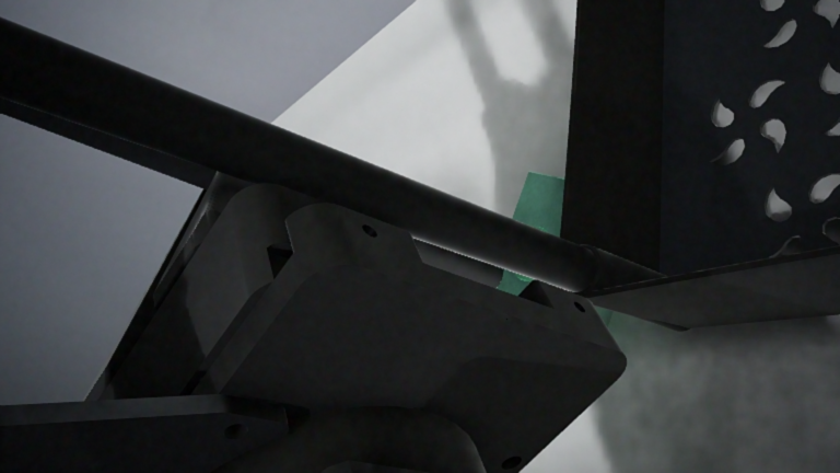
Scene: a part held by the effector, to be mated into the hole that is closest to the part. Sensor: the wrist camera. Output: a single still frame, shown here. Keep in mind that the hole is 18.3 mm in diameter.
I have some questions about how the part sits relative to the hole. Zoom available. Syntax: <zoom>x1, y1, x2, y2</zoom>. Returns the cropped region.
<zoom>400, 140, 620, 360</zoom>
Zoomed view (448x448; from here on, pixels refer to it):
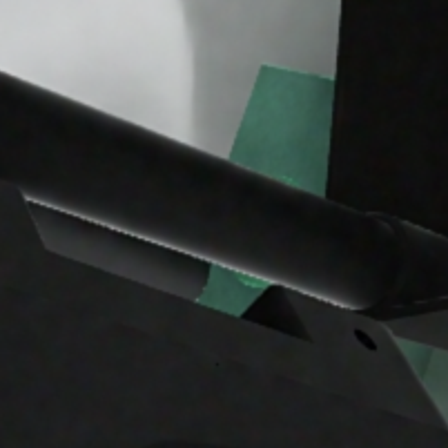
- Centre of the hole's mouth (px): (267, 231)
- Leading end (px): (185, 274)
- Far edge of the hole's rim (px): (230, 219)
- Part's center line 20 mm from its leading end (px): (87, 236)
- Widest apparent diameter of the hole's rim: 114 px
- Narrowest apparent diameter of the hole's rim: 79 px
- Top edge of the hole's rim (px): (286, 177)
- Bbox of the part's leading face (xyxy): [157, 236, 213, 313]
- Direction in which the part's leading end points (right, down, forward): [0.78, 0.31, 0.55]
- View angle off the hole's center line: 47°
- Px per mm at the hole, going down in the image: 6.2
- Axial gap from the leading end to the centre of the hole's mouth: 0.013 m
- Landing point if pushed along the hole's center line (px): (245, 294)
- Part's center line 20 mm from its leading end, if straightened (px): (88, 242)
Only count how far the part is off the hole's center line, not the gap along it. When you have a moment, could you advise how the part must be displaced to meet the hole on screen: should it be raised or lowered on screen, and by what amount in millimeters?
Raised, 11 mm
